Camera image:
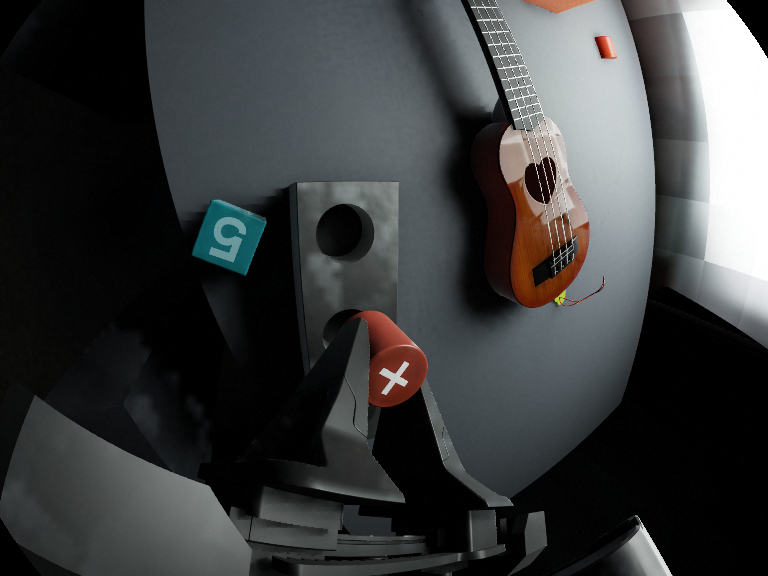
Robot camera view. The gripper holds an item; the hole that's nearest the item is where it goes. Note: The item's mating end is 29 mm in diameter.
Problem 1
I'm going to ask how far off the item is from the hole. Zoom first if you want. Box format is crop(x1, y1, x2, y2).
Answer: crop(270, 220, 440, 390)
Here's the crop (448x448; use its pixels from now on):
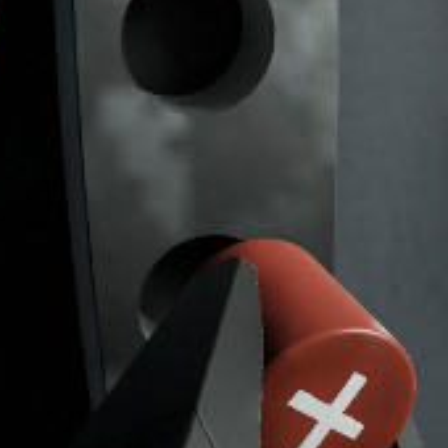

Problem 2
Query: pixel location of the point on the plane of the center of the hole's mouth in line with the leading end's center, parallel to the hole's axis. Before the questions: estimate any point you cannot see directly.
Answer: (211, 260)

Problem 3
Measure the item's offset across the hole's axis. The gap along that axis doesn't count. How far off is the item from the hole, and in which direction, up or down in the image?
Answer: 9.2 mm up

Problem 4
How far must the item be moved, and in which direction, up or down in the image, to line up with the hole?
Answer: 9.2 mm down

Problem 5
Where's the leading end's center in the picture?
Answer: (252, 313)

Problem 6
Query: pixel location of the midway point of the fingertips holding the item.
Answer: (283, 316)

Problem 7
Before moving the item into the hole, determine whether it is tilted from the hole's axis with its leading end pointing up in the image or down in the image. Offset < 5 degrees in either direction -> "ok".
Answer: ok

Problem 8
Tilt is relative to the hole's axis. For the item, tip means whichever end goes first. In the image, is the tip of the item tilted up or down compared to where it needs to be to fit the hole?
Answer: up

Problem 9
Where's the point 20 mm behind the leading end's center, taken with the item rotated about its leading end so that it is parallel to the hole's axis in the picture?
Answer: (295, 369)

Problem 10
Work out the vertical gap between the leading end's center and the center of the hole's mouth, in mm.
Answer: 24.7

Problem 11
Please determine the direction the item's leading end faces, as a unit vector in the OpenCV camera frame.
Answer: [-0.42, -0.32, 0.85]

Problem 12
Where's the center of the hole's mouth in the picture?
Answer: (209, 303)

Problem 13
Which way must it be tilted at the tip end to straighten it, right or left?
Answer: right

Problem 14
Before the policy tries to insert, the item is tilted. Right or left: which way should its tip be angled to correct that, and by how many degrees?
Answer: Right, 2.4 degrees

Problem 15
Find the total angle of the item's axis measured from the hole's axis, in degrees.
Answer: 3.7
